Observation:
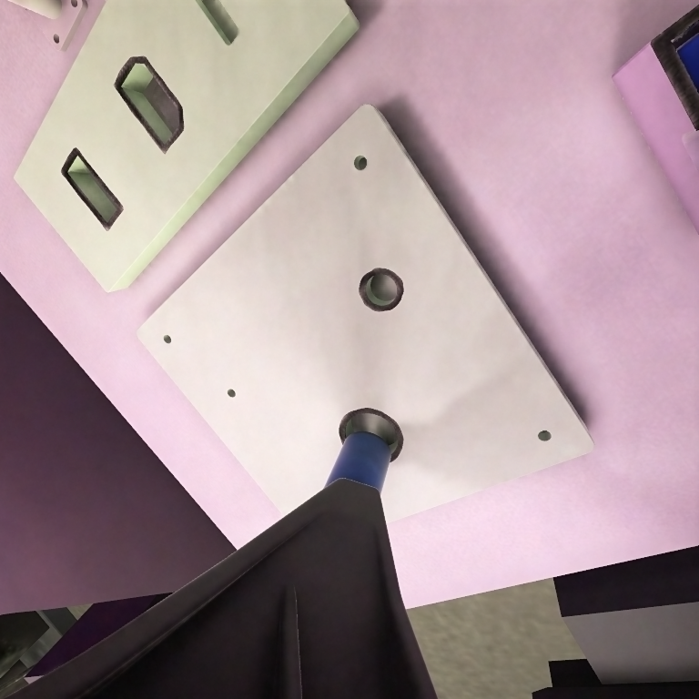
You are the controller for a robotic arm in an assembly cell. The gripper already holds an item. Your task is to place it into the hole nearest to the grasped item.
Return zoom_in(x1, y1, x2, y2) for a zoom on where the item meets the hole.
zoom_in(330, 380, 430, 480)
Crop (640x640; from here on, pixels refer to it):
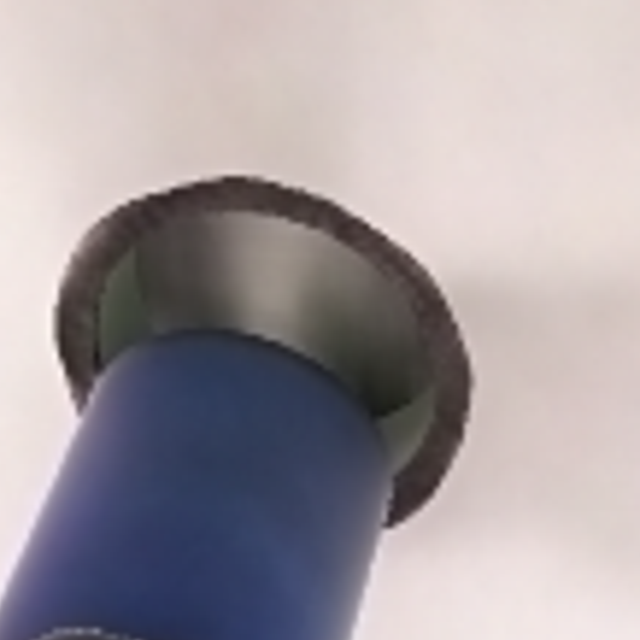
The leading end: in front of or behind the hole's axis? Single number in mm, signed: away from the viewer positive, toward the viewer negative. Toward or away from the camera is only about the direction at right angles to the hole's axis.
+3
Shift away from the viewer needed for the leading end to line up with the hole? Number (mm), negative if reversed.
-3
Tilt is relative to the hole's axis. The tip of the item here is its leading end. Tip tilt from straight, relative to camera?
5° toward the camera.
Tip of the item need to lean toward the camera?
No
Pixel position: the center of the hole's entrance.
(261, 367)
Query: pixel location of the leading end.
(239, 449)
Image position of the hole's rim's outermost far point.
(207, 496)
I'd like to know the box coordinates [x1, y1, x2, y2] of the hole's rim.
[93, 212, 436, 515]
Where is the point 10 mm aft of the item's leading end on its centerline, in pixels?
(189, 589)
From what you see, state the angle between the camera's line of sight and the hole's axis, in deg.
37°
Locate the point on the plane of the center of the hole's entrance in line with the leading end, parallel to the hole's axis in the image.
(252, 418)
